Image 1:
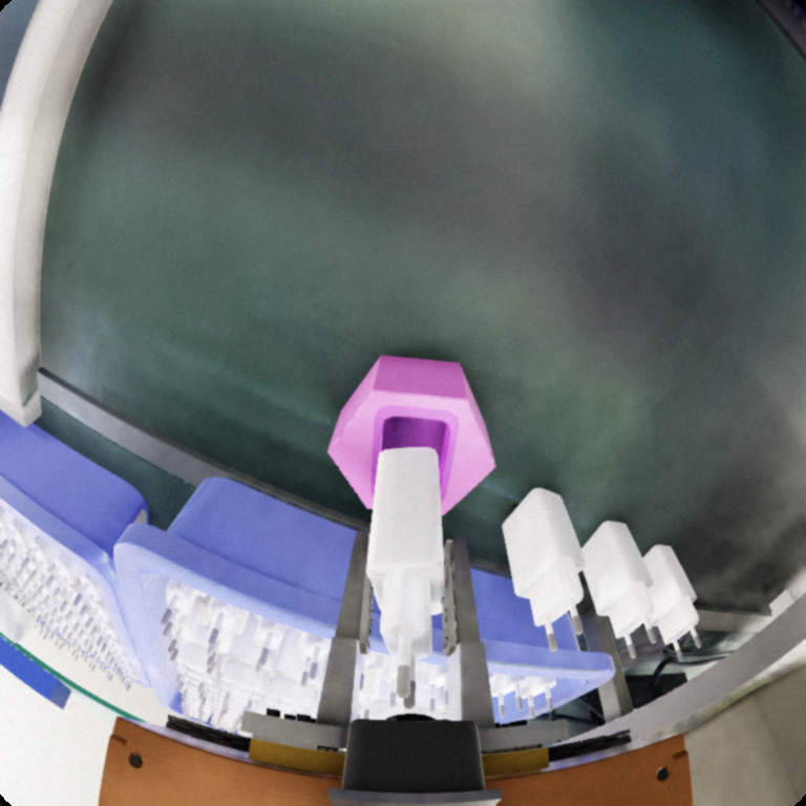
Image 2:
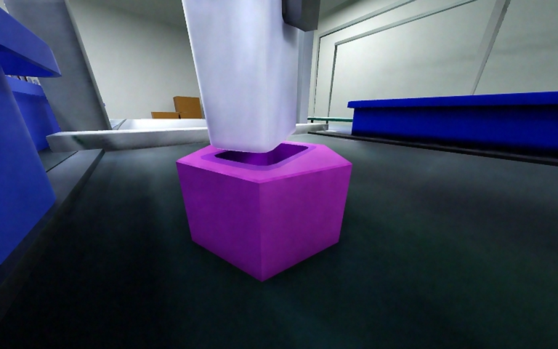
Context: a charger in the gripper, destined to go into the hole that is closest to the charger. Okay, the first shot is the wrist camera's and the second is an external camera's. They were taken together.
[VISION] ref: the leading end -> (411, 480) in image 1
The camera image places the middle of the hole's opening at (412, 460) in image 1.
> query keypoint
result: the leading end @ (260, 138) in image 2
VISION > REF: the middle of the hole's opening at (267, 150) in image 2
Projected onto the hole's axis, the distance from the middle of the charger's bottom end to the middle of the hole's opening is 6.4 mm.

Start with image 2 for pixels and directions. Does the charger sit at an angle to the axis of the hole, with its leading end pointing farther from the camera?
yes

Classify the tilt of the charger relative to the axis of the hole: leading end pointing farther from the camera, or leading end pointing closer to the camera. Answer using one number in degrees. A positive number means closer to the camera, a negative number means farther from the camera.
-5.4

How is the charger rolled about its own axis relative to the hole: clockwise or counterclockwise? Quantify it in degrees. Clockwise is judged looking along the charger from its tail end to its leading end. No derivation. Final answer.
counterclockwise, 10.6°

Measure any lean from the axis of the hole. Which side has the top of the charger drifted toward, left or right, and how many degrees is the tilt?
Left, 2.2°

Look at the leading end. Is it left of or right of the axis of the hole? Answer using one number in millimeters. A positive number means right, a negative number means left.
-3.1

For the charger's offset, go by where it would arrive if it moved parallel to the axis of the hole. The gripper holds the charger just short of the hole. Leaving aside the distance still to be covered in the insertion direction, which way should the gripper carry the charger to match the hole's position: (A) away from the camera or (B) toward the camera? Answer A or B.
A

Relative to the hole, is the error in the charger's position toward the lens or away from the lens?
Toward the lens

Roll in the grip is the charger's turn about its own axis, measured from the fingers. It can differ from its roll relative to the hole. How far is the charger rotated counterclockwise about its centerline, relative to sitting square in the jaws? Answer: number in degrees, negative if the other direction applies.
8.3
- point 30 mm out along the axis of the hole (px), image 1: (410, 509)
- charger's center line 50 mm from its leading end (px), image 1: (409, 583)
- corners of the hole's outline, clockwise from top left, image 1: (382, 414), (452, 421), (437, 500), (377, 494)
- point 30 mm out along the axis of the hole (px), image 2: (267, 78)
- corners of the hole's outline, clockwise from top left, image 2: (207, 155), (267, 141), (312, 146), (267, 167)
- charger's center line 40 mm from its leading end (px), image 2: (252, 15)
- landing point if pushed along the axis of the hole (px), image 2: (260, 152)
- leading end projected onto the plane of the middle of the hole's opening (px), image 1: (411, 471)

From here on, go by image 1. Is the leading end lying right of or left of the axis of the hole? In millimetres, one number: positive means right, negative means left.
-0.3
